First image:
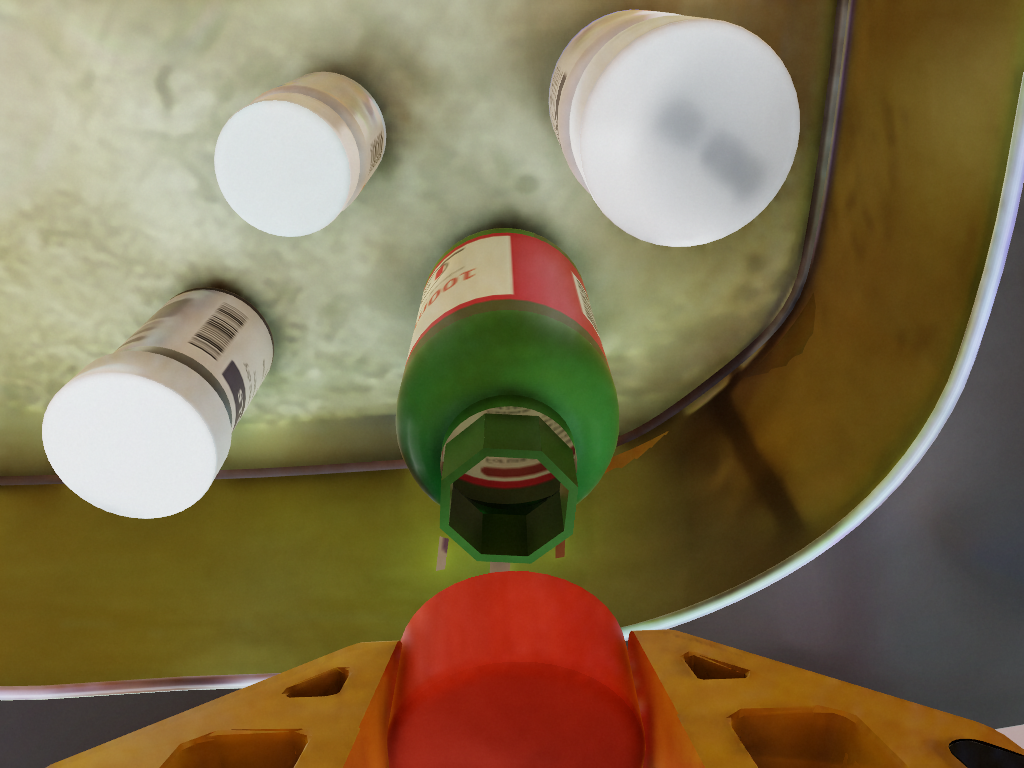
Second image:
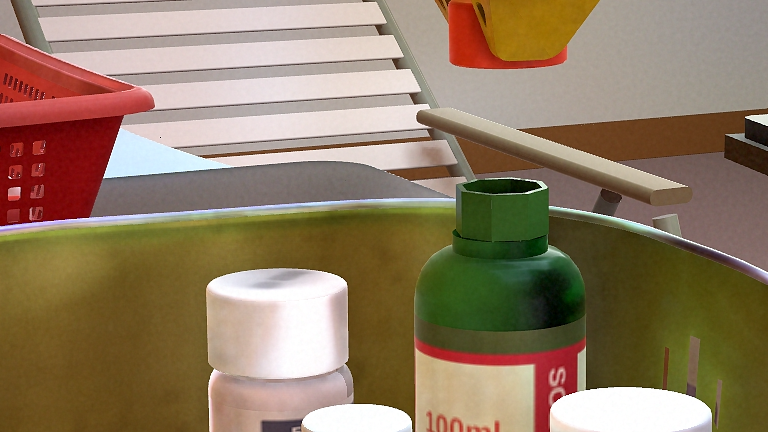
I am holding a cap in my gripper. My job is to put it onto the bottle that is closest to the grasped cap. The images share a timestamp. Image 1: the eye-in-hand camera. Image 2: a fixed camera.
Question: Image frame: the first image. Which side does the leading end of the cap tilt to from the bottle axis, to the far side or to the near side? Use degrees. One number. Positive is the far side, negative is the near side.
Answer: 0.7

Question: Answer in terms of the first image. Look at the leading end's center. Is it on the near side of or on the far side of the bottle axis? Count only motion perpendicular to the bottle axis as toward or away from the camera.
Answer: far side

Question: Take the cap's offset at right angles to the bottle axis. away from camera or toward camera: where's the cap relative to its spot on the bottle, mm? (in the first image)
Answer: away from camera, 1.5 mm

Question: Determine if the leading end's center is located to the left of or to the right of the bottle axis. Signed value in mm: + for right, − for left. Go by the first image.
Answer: 0.3
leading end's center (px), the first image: (512,659)
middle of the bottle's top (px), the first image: (507,508)
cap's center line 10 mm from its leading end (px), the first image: (514,727)
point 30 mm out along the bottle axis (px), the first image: (510,655)
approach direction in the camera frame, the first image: [-0.02, -0.44, 0.90]
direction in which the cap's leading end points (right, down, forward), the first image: [-0.02, -0.43, 0.90]
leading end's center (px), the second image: (508,61)
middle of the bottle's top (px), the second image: (502,185)
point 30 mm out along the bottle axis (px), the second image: (502,58)
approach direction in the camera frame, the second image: [0.01, 0.98, 0.20]
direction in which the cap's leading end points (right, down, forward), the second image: [0.02, 0.98, 0.19]
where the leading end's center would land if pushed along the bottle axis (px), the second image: (508,185)
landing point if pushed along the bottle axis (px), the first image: (509,516)
